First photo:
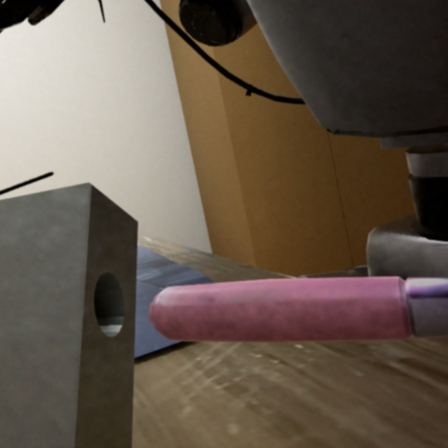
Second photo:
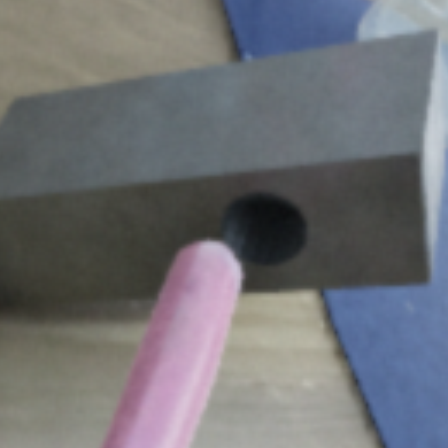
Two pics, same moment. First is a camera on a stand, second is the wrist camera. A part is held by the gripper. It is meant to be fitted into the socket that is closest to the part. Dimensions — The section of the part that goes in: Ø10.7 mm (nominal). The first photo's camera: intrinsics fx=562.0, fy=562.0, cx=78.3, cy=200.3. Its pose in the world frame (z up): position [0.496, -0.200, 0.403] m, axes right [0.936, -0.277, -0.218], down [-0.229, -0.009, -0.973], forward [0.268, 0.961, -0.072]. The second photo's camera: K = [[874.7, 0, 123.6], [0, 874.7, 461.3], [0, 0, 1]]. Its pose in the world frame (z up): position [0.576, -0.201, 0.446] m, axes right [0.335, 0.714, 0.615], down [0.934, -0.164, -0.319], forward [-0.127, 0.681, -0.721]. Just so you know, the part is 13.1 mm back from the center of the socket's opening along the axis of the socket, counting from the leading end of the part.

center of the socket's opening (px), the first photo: (109, 304)
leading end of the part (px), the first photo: (153, 313)
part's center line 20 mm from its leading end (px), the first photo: (256, 311)
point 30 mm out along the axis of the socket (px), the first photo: (246, 294)
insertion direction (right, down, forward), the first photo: [-0.86, 0.15, 0.49]
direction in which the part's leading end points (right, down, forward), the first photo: [-0.86, 0.12, 0.50]
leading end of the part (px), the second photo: (213, 255)
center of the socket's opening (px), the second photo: (263, 230)
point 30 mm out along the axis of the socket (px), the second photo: (225, 361)
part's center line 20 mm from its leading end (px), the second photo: (178, 349)
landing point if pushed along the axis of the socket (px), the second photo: (231, 202)
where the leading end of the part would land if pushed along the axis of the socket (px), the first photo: (95, 317)

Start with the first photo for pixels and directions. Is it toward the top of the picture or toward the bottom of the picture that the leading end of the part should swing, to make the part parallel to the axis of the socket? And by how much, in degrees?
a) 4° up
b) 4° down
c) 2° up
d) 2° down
d

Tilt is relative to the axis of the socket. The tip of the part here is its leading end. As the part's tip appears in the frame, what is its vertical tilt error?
Tip tilted up

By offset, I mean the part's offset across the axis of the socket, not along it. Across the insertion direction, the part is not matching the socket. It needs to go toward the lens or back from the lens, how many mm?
Back from the lens, 6.6 mm.

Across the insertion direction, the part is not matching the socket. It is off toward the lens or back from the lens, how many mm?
Toward the lens, 6.6 mm.

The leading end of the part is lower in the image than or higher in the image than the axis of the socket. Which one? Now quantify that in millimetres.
2.5 mm lower

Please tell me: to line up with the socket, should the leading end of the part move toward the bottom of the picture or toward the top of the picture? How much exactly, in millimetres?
2.5 mm up
